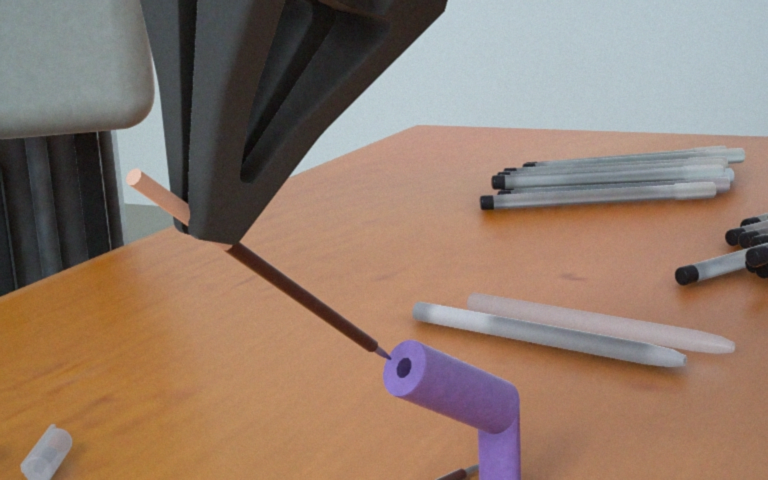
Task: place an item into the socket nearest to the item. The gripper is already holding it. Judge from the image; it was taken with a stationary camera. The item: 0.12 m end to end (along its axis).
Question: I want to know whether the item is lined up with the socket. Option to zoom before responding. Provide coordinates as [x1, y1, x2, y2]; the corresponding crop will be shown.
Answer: [310, 270, 450, 410]
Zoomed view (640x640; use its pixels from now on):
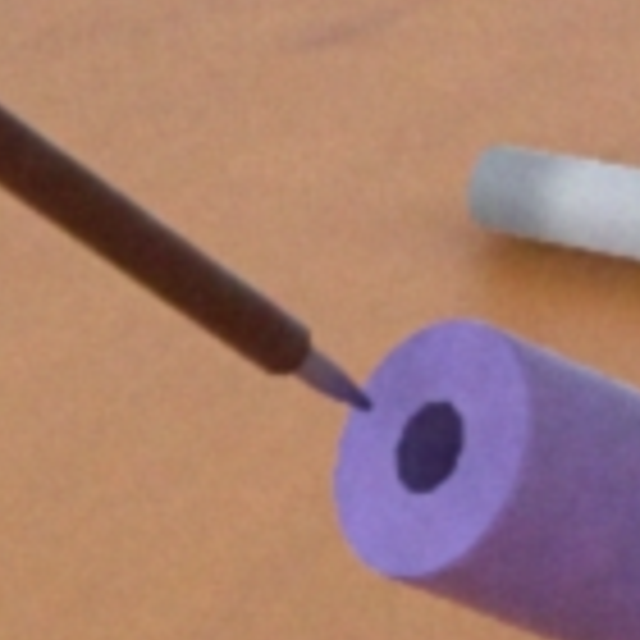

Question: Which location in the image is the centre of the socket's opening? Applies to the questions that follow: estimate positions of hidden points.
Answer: [429, 447]

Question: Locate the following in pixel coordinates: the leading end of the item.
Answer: [371, 409]

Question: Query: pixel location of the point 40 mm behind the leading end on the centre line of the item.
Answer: [57, 186]

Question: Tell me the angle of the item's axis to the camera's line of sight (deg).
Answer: 33°

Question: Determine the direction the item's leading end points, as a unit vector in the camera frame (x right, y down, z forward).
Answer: [0.45, 0.40, 0.80]

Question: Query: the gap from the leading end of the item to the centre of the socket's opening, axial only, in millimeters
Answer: 4.0 mm

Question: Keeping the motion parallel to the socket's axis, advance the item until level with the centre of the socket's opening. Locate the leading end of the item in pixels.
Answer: [415, 427]

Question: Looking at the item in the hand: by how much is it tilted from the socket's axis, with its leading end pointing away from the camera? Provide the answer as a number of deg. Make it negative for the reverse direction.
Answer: 16

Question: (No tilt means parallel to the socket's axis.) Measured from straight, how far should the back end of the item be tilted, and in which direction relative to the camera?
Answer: 16°, away from the camera

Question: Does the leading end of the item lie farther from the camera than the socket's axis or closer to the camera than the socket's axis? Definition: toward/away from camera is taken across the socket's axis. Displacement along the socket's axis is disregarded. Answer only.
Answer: farther

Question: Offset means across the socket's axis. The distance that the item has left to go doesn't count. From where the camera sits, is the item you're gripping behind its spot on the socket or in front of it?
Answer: Behind

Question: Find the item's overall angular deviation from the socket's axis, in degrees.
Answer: 18°
